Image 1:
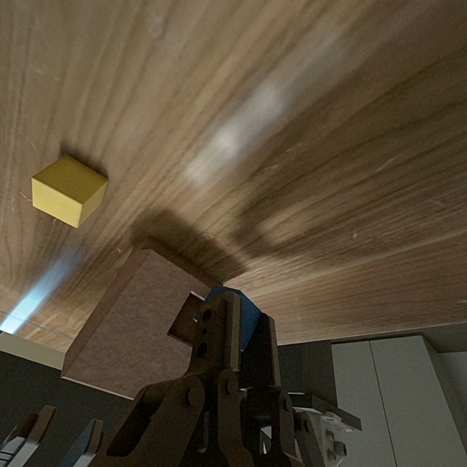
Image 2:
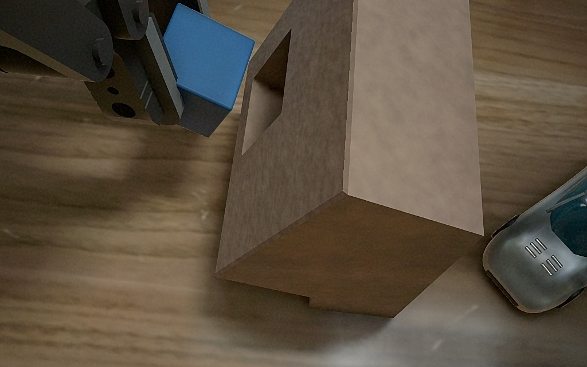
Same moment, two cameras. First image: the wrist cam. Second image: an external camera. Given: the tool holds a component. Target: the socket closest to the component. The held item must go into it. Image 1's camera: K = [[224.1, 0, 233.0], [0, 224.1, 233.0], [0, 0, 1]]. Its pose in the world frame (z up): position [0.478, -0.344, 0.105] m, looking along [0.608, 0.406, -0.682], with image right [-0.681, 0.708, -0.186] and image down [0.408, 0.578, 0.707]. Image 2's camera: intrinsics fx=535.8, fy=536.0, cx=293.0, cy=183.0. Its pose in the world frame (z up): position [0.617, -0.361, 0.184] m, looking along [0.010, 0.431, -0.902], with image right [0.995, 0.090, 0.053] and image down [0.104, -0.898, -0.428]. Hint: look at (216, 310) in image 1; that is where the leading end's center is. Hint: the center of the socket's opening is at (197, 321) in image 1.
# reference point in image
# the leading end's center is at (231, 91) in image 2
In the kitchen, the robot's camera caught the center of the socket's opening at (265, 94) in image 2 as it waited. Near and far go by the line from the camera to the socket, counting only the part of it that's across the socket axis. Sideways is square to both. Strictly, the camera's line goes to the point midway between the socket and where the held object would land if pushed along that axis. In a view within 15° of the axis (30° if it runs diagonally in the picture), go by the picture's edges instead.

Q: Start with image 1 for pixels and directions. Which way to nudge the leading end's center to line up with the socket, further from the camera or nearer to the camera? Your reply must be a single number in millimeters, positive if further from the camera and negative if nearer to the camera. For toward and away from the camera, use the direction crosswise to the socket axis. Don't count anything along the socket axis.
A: -5.6
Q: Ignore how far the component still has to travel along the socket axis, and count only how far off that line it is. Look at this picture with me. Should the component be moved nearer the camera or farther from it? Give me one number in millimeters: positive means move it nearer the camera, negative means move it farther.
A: +5.6 mm
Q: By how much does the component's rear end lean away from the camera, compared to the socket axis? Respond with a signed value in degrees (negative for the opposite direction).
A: 7
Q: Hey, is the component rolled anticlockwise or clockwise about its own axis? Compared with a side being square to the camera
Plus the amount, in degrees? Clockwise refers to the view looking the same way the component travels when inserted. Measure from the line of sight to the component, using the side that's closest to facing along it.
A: Clockwise, 14°
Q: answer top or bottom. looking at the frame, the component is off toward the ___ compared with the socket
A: top
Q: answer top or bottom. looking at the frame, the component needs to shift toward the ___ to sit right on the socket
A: bottom
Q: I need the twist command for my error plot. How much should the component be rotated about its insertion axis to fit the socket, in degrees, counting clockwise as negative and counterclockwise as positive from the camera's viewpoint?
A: 6°
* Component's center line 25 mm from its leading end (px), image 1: (241, 320)
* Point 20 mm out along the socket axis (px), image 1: (211, 329)
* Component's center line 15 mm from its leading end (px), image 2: (187, 71)
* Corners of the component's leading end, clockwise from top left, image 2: (256, 40), (232, 110), (208, 139), (230, 75)
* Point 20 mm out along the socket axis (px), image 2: (202, 71)
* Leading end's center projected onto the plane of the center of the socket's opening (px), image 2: (253, 99)
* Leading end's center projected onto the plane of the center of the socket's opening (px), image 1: (211, 308)
